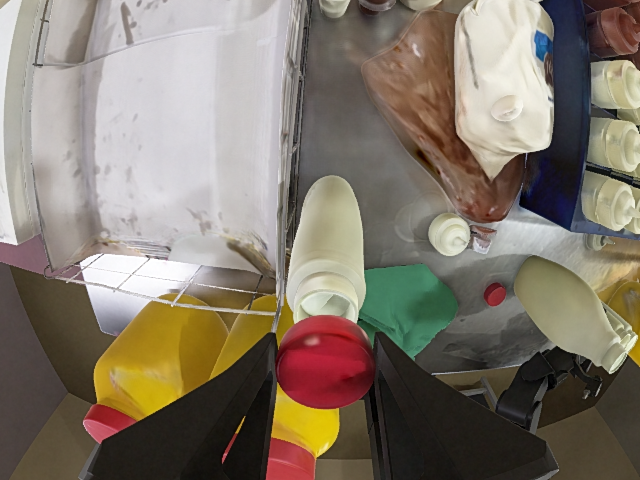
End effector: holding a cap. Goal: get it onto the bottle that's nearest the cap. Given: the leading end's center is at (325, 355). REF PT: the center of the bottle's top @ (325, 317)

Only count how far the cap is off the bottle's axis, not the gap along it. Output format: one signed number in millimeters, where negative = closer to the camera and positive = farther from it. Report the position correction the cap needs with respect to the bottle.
2

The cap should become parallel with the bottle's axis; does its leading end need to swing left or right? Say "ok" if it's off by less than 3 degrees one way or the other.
ok

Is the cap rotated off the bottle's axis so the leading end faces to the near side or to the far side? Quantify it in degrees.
10 degrees to the far side

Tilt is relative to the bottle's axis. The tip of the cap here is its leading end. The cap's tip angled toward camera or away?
away
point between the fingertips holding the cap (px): (325, 344)
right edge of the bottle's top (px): (358, 317)
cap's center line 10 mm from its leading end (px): (325, 370)
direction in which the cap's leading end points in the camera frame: [0.03, -0.18, 0.98]
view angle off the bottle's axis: 36 degrees
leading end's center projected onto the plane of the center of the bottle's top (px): (325, 313)
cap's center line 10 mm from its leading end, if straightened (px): (325, 373)
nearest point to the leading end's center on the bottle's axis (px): (325, 359)
